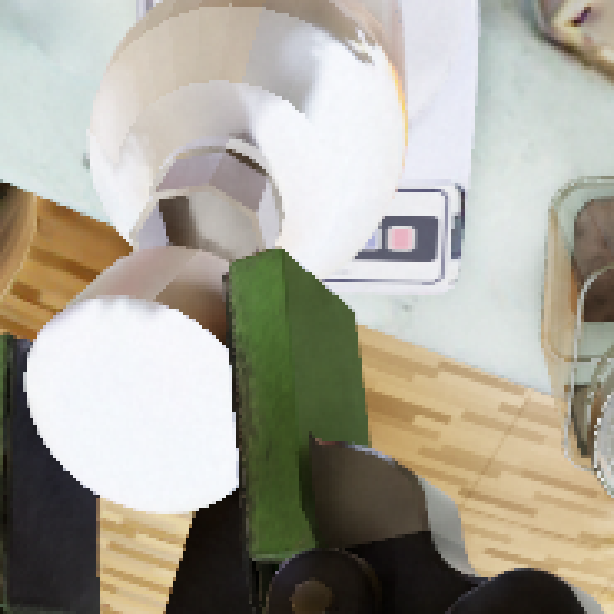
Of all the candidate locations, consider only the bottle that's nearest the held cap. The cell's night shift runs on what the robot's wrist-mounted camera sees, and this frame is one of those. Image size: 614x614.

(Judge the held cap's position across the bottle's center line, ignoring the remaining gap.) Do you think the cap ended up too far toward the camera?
Yes

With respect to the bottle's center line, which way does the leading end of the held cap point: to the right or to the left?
right

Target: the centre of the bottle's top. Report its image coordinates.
(198, 249)

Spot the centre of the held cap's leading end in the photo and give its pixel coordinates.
(183, 350)

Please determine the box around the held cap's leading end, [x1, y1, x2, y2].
[82, 245, 291, 444]

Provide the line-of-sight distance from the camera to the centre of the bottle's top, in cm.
18.0 cm

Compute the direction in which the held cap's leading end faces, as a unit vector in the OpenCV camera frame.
[0.36, -0.27, 0.89]

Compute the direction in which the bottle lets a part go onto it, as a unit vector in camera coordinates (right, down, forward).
[0.22, -0.36, 0.90]

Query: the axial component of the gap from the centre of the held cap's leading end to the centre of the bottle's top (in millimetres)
43

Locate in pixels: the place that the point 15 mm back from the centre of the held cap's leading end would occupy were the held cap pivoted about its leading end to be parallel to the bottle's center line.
(161, 409)

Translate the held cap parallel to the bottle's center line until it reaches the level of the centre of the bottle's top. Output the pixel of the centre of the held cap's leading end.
(229, 226)

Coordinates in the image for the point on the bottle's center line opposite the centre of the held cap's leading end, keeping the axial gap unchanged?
(146, 375)
